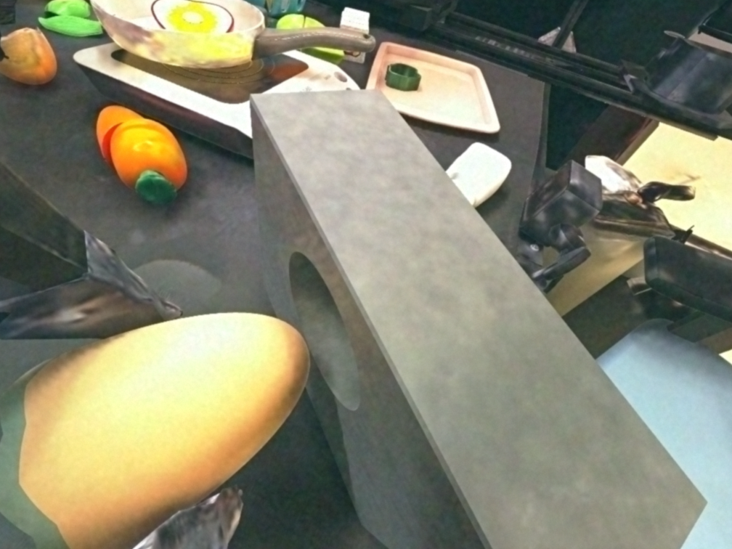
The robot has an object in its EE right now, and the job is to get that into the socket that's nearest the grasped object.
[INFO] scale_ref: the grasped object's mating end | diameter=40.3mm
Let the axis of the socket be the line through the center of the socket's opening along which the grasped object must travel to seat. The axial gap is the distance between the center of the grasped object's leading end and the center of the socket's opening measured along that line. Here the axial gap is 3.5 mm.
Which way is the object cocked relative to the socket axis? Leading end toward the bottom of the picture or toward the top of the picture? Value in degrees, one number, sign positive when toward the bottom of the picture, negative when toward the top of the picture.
-4
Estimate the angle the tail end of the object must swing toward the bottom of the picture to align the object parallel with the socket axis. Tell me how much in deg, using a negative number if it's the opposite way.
-4
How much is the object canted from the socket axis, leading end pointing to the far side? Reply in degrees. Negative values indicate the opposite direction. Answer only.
-9
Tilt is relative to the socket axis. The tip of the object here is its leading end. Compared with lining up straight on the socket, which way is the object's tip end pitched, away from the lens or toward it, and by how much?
Toward the lens, 9°
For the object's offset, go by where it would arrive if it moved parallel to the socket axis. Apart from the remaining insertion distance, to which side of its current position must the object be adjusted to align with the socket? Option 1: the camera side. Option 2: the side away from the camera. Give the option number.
1
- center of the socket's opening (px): (319,330)
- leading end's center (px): (305,343)
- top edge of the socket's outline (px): (290,256)
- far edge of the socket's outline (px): (304,336)
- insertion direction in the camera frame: [0.86, -0.29, 0.43]
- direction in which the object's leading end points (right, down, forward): [0.87, -0.39, 0.29]
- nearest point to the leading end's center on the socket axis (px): (306,335)
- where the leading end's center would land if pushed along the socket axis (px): (317,338)
